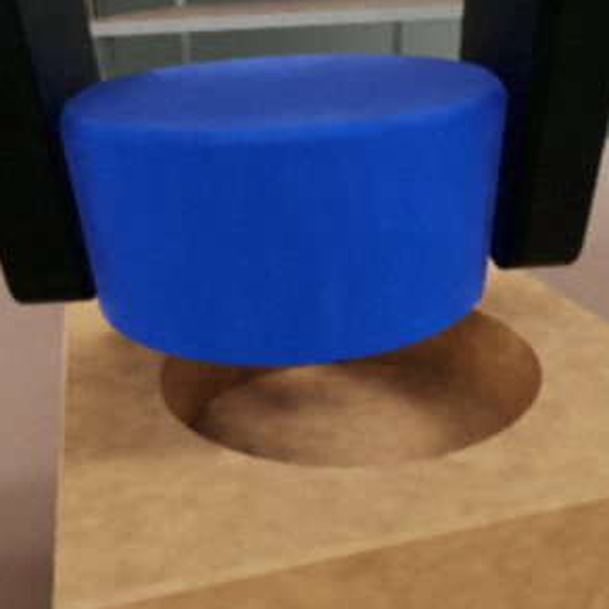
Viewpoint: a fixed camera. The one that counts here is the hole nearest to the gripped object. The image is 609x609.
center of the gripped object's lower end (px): (290, 272)
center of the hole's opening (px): (346, 359)
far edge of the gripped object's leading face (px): (293, 212)
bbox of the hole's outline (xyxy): [159, 290, 541, 466]
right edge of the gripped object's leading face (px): (482, 264)
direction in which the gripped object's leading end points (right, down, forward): [0.05, 0.81, 0.59]
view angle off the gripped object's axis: 68°
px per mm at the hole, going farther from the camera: 4.4
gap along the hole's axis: 8.6 mm
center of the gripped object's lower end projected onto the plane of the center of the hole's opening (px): (295, 350)
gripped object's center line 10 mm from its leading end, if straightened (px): (285, 167)
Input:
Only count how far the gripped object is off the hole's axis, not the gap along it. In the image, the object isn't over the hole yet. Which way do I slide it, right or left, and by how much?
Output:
Right, 5.4 mm
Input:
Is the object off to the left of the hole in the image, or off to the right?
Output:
It's off to the left.
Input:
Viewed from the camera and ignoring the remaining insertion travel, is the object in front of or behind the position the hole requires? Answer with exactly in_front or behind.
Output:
behind
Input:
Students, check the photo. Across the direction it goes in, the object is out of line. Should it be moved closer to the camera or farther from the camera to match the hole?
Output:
Closer
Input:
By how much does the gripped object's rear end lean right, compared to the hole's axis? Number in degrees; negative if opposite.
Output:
0
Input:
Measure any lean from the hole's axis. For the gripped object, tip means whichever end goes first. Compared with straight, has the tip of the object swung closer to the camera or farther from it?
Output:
farther
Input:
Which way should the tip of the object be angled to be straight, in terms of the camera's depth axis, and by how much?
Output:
Toward the camera, 2°
